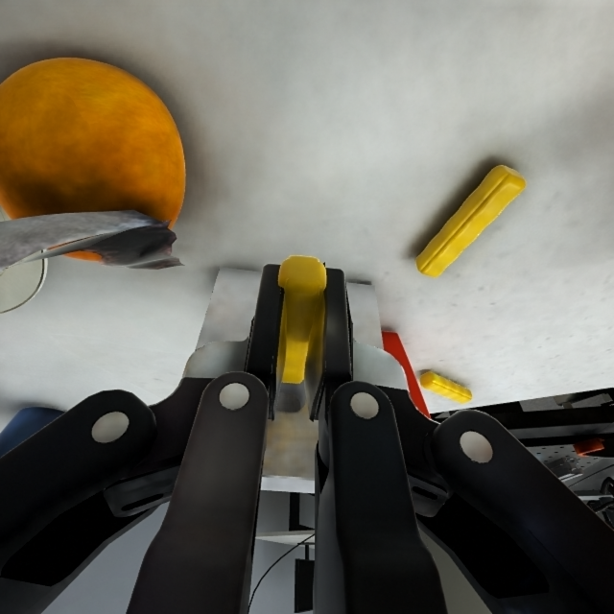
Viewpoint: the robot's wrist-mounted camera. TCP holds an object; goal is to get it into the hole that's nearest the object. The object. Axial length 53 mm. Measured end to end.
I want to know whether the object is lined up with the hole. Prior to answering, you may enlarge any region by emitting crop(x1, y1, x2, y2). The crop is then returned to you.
crop(210, 280, 390, 460)
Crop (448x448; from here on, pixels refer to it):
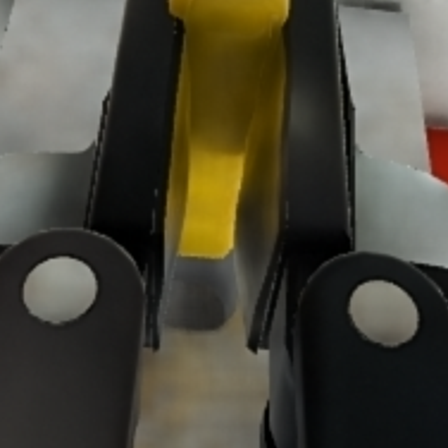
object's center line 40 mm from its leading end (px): [224, 52]
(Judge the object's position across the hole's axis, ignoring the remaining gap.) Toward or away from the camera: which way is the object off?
Away from the camera
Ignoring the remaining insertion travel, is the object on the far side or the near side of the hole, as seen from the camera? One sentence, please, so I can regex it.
It is on the far side.
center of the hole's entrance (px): [191, 281]
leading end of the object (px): [200, 222]
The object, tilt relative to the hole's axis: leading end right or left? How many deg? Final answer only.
right, 2°
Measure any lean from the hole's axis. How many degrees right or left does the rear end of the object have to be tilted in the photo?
2° right.
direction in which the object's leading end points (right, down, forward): [-0.11, 0.64, 0.76]
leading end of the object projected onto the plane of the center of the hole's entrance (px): [195, 249]
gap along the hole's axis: 9 mm
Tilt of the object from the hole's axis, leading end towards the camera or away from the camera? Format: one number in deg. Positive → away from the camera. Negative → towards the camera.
0
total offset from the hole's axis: 6 mm
